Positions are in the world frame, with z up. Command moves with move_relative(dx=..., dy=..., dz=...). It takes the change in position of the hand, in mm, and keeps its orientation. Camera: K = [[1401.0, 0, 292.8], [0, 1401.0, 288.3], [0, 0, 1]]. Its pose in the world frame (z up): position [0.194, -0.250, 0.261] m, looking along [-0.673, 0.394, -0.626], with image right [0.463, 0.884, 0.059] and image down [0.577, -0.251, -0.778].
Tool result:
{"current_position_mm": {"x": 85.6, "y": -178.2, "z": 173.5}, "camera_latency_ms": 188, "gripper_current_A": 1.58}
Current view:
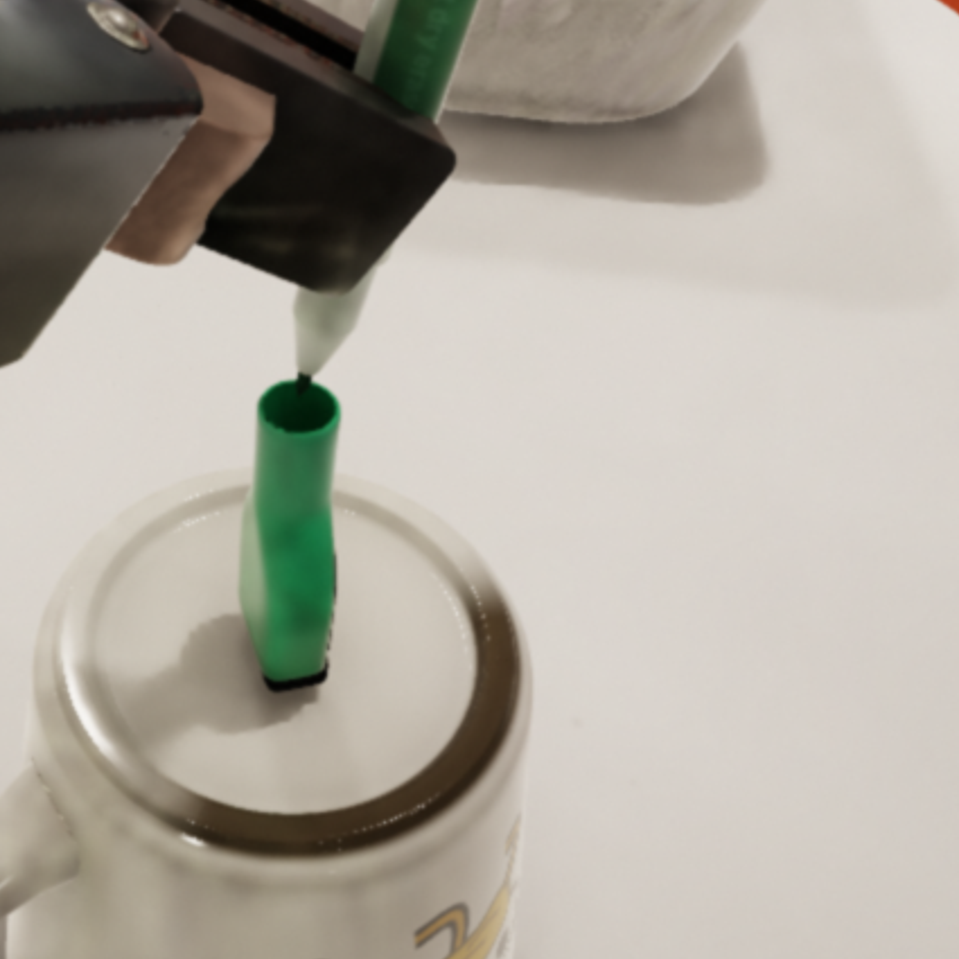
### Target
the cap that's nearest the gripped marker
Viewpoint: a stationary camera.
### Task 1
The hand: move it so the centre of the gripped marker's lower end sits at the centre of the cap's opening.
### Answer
move_relative(dx=0.3, dy=0.1, dz=-1.4)

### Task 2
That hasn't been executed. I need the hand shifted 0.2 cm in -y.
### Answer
move_relative(dx=0.0, dy=-2.0, dz=0.0)
